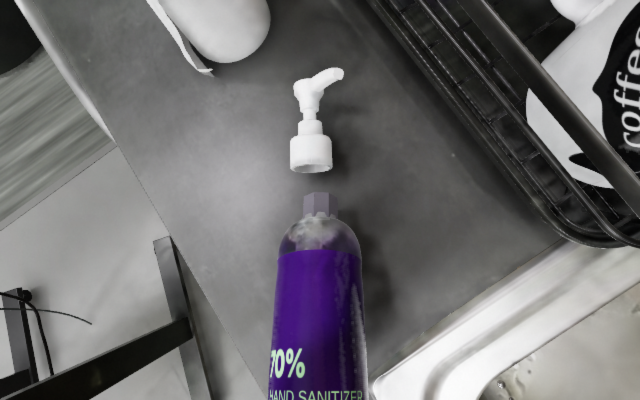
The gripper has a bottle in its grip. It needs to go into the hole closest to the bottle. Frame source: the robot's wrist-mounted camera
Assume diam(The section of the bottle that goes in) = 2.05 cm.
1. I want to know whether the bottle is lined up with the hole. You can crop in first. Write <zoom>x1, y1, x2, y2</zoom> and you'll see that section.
<zoom>200, 130, 410, 340</zoom>
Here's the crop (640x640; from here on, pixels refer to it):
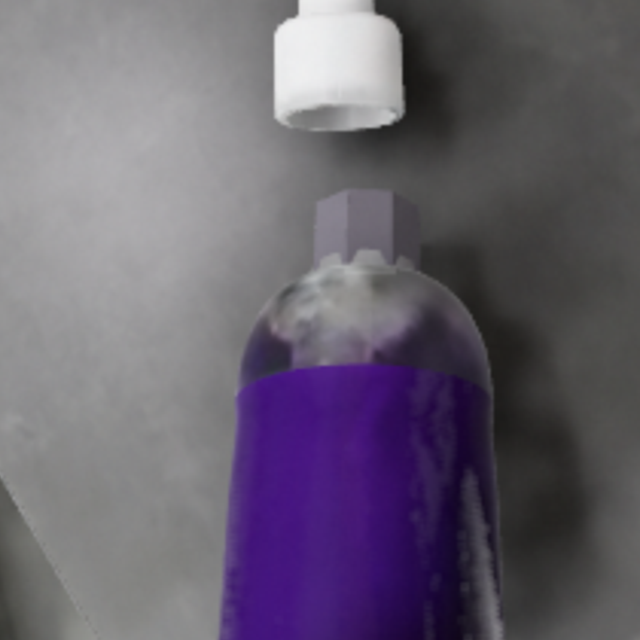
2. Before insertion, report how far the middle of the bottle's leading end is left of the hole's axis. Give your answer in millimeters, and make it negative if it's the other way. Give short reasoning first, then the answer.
Leading end at (366, 214), hole at (340, 117)
Gap along the axis ≈ 21.5 mm
Pushed straight in, it lands at (362, 110)
Its miss has a component of 22.3 px right
Scale that way ≈ 4.81 px/mm
Offset = 22.3 / 4.81 = 4.6 mm
Answer: -4.6
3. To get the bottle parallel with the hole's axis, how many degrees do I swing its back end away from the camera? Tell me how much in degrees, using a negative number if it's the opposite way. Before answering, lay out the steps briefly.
If it were straight, the bottle would be seen about 83° from end-on
It's seen about 62° from end-on
Its back end leans 83 - 62 = 21° towards the camera, so its leading end points away from the camera
Answer: +21
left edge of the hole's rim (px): (284, 120)
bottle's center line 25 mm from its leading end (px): (365, 329)
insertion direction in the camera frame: [-0.04, -0.99, 0.12]
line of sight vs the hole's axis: 78°
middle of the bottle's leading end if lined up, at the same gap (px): (344, 218)
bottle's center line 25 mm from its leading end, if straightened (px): (371, 338)
